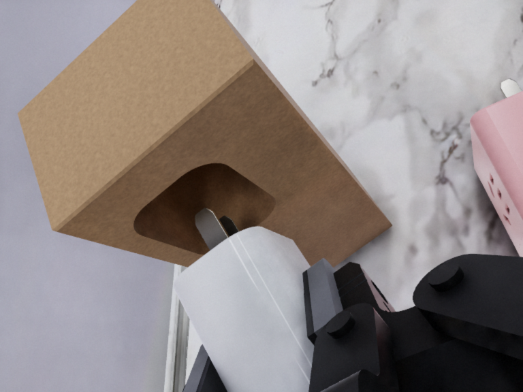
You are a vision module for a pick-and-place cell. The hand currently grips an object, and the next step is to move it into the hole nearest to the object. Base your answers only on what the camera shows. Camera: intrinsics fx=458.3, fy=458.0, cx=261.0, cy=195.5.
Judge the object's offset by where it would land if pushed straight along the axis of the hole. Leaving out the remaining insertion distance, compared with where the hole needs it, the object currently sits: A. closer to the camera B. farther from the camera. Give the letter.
A
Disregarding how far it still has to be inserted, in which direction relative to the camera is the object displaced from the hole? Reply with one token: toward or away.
toward
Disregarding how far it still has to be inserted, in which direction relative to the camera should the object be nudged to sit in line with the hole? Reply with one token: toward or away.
away
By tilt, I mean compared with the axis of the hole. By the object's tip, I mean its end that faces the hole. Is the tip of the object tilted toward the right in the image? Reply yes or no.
no
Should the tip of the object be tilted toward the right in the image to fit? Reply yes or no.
yes
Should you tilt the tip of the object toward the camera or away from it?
away
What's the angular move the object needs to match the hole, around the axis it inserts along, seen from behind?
2 degrees counterclockwise
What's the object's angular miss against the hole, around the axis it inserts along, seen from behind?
2 degrees clockwise
